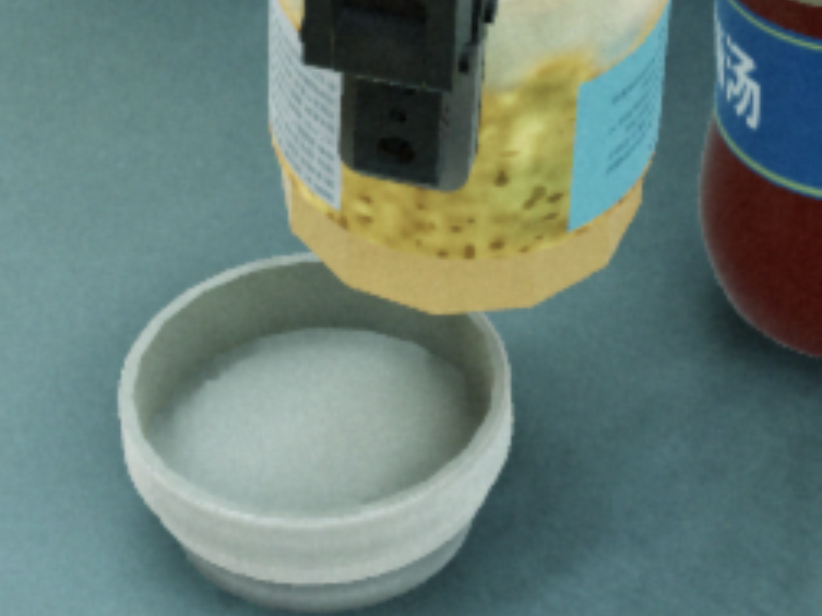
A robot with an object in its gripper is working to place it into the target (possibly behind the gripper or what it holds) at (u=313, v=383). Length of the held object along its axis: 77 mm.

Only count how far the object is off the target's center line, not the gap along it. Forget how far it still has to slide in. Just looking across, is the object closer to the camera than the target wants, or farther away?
farther away

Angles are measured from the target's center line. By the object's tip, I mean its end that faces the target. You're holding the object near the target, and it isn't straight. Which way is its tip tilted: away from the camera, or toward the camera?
away

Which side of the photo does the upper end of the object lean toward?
The right.

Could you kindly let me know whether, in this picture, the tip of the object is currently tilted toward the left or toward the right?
The tip is tilted toward the left.

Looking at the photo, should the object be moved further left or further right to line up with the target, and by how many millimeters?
Further left, 28.1 mm

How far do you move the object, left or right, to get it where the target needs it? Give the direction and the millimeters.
28.1 mm left
